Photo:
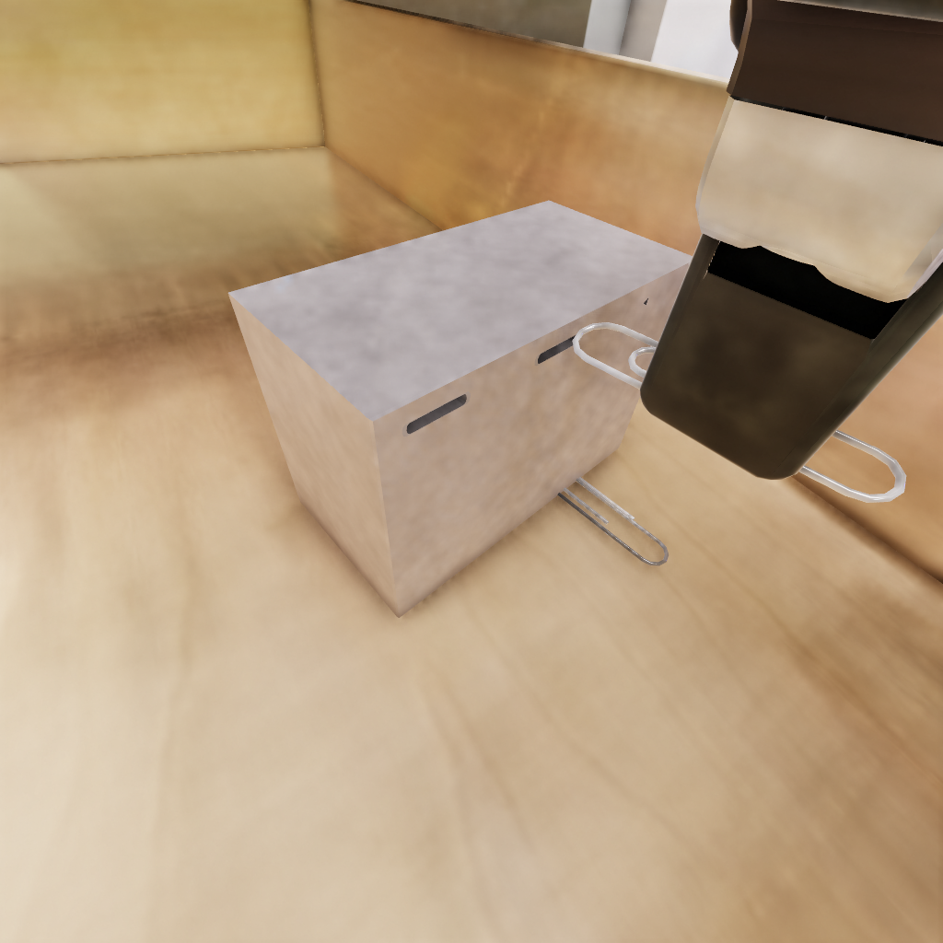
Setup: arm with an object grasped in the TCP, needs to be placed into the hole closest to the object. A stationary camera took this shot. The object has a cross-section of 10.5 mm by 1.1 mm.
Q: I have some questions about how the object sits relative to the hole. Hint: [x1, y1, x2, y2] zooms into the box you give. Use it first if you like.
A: [500, 270, 670, 440]
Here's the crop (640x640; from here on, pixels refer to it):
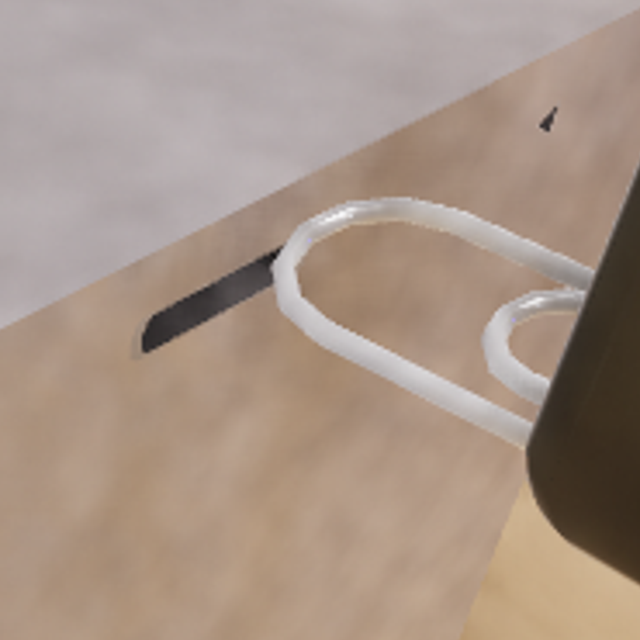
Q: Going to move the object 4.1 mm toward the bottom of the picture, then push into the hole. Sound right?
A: Not yet. Swing the object's tail end 2° toward the bottom of the picture, pivoting on its leading end. Twist it 12° clockwise, as seen from its tail end. Then make that move, and guide it straight in.
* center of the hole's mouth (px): (223, 294)
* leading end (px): (296, 230)
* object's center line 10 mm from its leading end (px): (482, 319)
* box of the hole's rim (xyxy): [141, 240, 298, 352]
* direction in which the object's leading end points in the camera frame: [-0.69, -0.54, 0.49]
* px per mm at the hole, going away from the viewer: 9.8
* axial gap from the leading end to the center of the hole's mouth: 1.8 mm
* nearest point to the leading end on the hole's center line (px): (252, 311)
